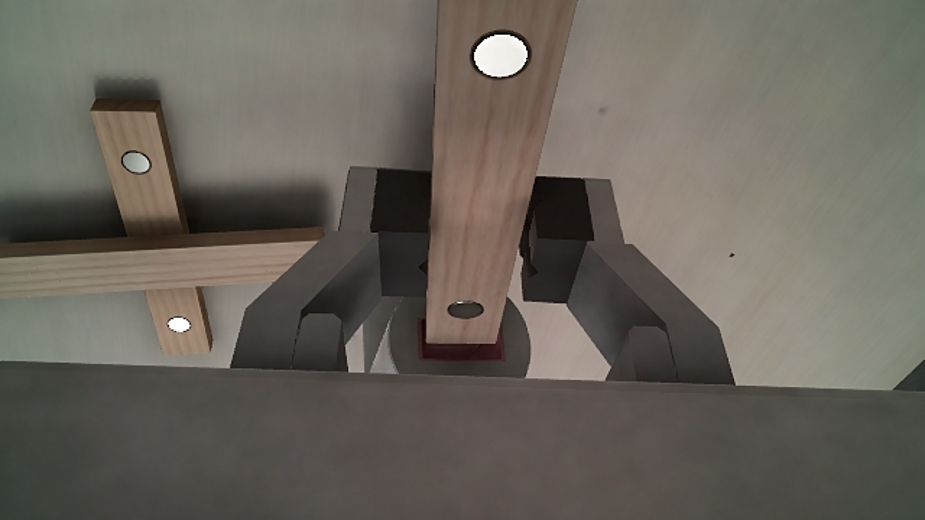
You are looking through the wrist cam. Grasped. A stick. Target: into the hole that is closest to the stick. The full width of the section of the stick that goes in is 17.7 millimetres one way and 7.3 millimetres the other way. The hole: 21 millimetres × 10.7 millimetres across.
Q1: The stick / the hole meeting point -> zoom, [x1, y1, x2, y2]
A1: [390, 180, 650, 440]
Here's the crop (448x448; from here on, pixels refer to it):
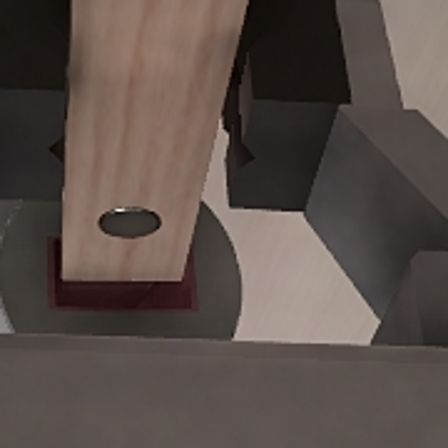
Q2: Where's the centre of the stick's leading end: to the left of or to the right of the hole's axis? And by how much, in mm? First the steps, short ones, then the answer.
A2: Leading end at (121, 259), hole at (122, 274)
Gap along the axis ≈ 5.9 mm
Pushed straight in, it lands at (112, 272)
Its miss has a component of 10.6 px to the left
Scale that way ≈ 6.46 px/mm
Offset = 10.6 / 6.46 = 1.6 mm
=> left, 1.6 mm
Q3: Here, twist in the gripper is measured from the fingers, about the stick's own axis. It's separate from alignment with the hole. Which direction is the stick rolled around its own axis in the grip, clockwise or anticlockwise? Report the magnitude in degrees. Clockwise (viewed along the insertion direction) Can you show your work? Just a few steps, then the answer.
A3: Across its leading end, its midline runs from (61, 258) to (180, 259)
Square in the fingers, that would run from (61, 257) to (180, 261)
So it's rolled about 1° anticlockwise
=> anticlockwise, 1°
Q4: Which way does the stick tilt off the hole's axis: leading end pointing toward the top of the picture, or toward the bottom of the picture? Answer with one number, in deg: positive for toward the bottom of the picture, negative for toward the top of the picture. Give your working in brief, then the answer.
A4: Leading end at (121, 259)
50 mm back along its center line: (146, 49)
If it were straight, that would be at (229, 96)
The difference has a component of 42.0 px toward the top of the picture
At about 7.94 px/mm, that's 42.0 / 7.94 = 5.3 mm
Its rear end leans asin(5.3 / 50) = 6° that way, so its leading end points toward the bottom of the picture
=> 6
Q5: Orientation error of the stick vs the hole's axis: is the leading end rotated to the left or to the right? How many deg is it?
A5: right, 10°
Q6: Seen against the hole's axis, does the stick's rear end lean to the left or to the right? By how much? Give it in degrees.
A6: left, 10°
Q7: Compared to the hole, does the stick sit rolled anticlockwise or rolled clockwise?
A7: clockwise
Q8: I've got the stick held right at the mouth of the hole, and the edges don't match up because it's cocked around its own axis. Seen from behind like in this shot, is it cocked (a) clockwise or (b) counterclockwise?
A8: a
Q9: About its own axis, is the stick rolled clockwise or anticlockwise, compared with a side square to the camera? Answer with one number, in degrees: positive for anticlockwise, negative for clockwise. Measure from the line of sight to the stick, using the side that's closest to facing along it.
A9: 7
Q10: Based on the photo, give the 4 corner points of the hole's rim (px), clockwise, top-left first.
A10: (53, 239), (186, 243), (192, 309), (55, 307)
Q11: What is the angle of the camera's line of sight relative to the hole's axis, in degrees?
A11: 24°
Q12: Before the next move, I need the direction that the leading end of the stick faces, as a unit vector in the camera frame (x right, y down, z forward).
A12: [-0.06, 0.55, 0.83]
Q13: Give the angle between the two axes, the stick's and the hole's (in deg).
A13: 12°
